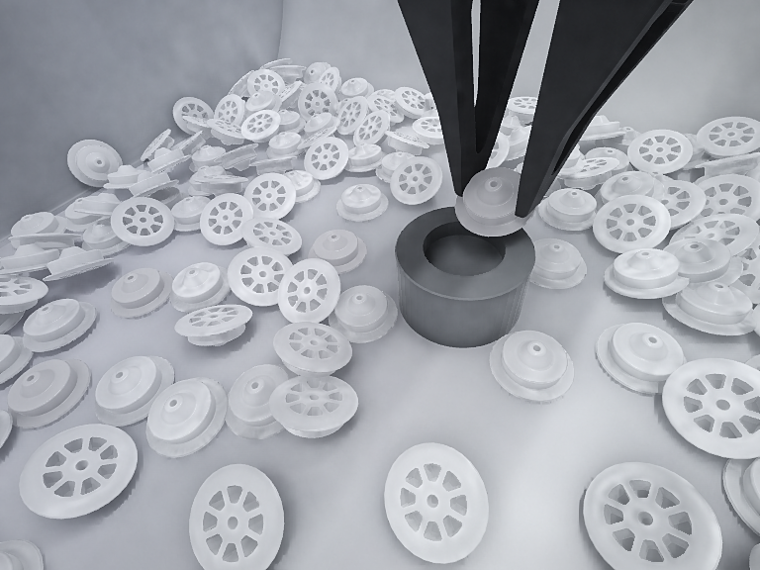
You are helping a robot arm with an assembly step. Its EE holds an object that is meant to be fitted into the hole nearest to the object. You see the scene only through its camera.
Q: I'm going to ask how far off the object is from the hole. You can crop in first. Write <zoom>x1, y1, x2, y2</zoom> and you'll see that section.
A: <zoom>390, 100, 620, 330</zoom>
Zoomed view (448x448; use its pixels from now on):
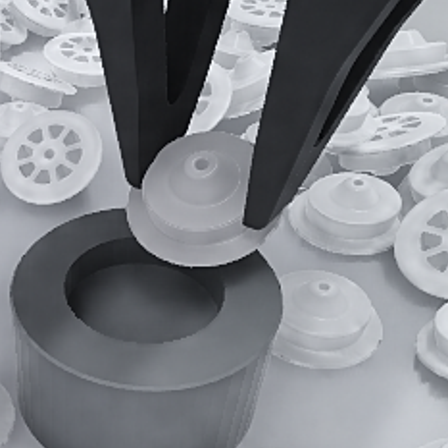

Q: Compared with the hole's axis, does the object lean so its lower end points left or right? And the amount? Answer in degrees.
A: 8° right

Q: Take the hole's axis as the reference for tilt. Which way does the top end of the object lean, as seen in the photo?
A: Left

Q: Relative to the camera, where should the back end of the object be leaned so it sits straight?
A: Away from the camera

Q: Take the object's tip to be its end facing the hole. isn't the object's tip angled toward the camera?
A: no

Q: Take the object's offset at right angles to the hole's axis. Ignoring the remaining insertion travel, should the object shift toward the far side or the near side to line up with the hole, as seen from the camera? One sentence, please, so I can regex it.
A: It should shift toward the near side.

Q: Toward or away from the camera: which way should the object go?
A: Toward the camera
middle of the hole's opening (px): (143, 286)
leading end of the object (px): (204, 202)
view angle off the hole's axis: 48°
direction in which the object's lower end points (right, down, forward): [0.30, 0.39, 0.87]
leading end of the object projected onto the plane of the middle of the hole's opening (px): (197, 248)
